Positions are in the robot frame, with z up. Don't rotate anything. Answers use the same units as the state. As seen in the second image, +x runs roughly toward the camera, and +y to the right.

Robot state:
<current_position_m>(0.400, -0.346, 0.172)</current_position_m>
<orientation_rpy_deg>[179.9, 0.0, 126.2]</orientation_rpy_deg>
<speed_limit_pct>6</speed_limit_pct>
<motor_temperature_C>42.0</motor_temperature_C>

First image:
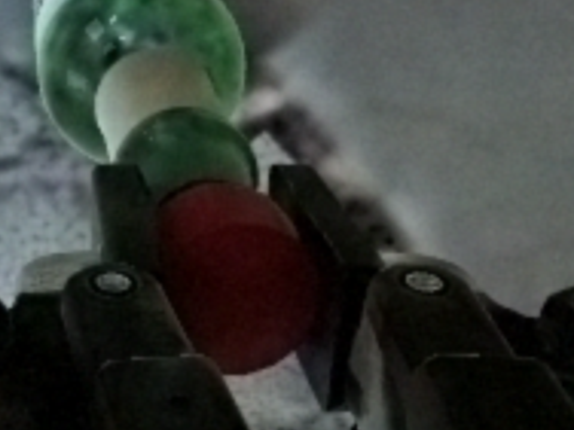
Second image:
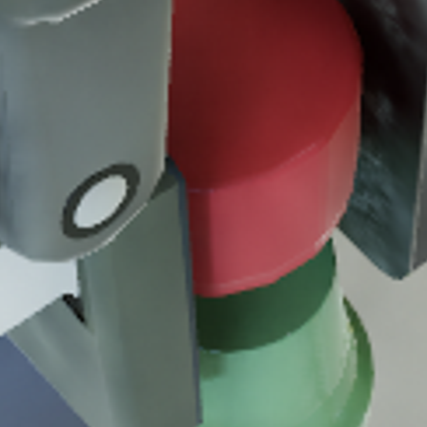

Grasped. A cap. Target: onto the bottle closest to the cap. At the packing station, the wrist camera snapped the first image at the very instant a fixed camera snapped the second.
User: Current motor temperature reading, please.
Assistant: 42.0 C
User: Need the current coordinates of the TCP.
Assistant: (0.400, -0.346, 0.172)
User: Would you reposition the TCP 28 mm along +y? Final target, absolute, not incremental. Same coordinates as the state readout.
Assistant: (0.400, -0.318, 0.172)
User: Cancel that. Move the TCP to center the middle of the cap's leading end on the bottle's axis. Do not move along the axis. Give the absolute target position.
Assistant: (0.401, -0.345, 0.172)
